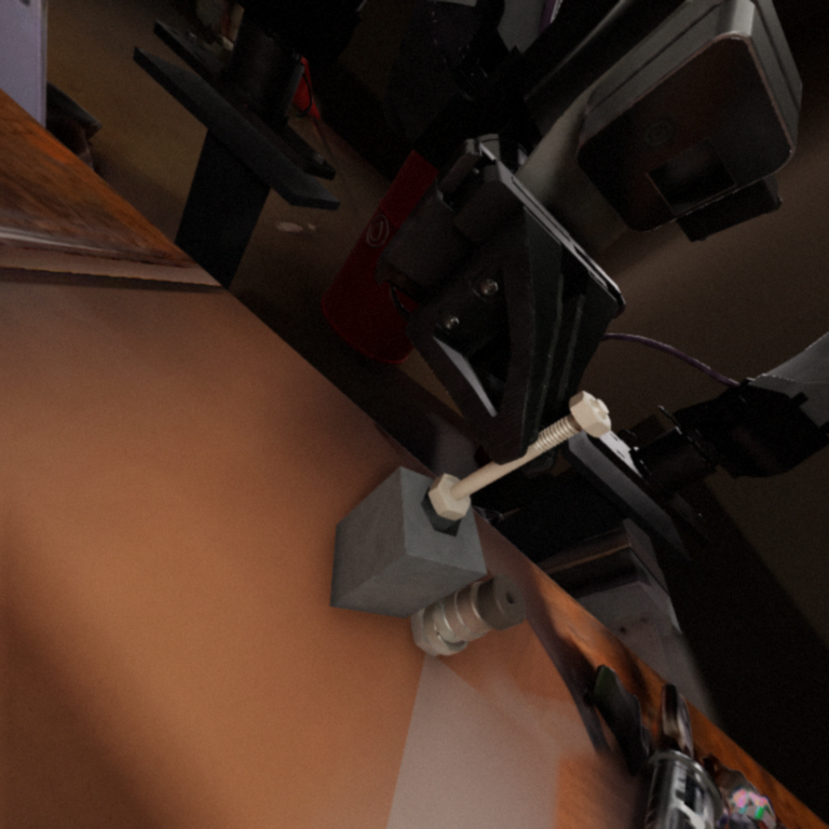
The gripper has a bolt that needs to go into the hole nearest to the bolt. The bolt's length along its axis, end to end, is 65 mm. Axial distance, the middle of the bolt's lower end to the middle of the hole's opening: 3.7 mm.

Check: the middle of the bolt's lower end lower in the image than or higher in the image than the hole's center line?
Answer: Higher
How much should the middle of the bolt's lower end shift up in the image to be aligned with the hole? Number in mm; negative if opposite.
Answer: -2.8
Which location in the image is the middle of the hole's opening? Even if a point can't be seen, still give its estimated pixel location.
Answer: [441, 511]
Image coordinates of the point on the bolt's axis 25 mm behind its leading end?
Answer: [492, 471]
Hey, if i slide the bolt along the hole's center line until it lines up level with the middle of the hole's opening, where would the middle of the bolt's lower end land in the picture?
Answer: [438, 504]
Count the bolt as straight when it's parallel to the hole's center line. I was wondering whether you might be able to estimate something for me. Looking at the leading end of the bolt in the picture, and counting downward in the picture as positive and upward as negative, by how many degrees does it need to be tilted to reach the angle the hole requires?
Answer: +4.7°
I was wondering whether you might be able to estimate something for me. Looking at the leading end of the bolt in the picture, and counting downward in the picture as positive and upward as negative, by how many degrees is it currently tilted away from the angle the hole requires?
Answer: -4.7°
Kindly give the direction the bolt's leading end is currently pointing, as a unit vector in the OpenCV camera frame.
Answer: [-0.60, 0.53, 0.59]
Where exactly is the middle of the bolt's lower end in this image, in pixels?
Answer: [444, 500]
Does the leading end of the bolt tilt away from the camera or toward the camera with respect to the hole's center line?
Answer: Away
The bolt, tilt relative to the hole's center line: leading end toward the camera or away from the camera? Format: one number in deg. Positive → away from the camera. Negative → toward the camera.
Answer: +4.4
